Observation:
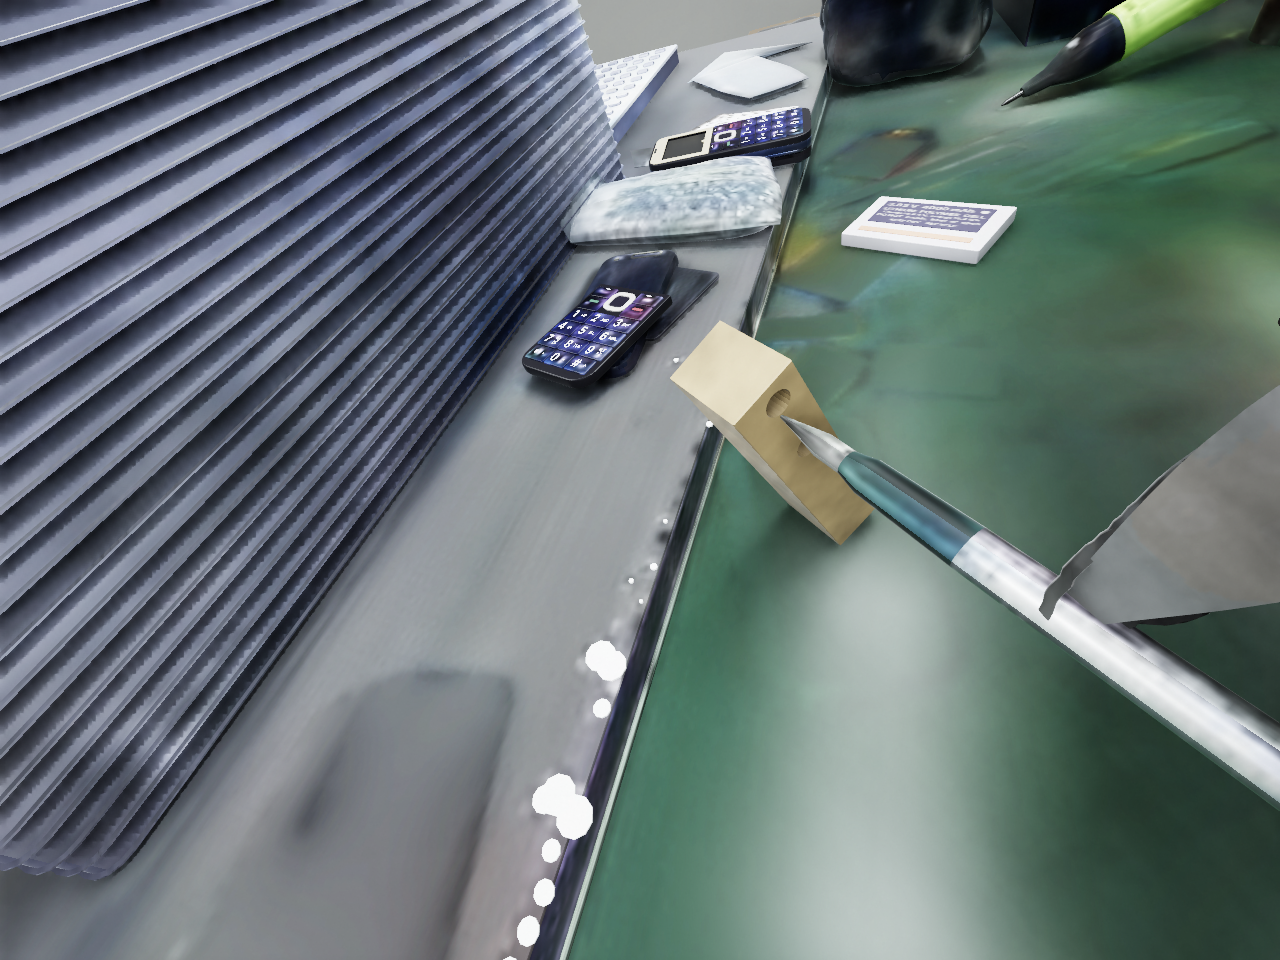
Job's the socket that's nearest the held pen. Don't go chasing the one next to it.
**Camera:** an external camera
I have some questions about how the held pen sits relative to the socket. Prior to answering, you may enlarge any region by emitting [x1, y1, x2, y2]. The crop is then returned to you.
[740, 350, 880, 490]
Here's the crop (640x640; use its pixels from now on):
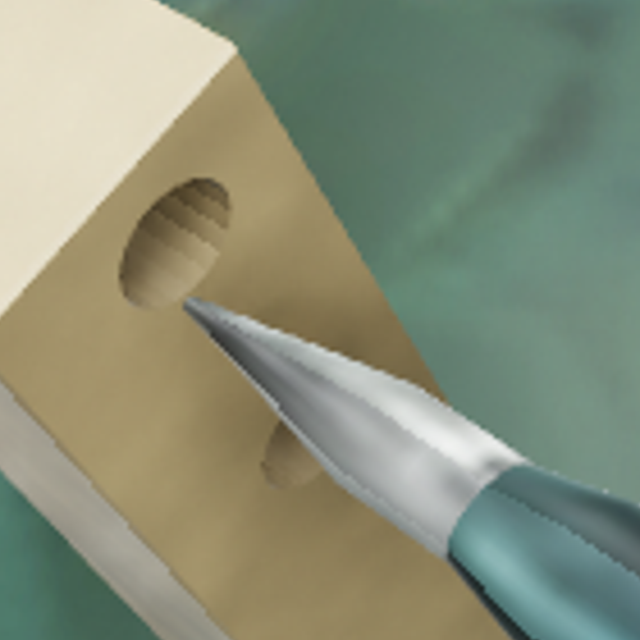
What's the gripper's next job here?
Swing the held pen's tail end 5° toward the camera, pivoting on its leading end. Move the held pen 0.23 cm up in the image and 0.17 cm toward the camera. Then guide it straight in.
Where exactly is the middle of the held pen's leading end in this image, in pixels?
(189,302)
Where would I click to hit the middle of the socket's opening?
(175,244)
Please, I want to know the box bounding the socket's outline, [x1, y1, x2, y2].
[120, 178, 230, 309]
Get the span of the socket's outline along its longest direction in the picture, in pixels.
151 px
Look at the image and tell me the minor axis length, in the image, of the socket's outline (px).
85 px
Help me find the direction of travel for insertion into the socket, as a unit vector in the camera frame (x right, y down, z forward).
[-0.52, -0.54, 0.66]
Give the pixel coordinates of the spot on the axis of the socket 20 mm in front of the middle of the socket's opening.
(435,411)
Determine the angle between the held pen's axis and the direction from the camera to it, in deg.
60°
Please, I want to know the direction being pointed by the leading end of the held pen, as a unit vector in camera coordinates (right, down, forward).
[-0.56, -0.58, 0.60]
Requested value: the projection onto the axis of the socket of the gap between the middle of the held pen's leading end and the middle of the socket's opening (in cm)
0.19 cm
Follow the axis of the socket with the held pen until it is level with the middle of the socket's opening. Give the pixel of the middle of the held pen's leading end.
(166,287)
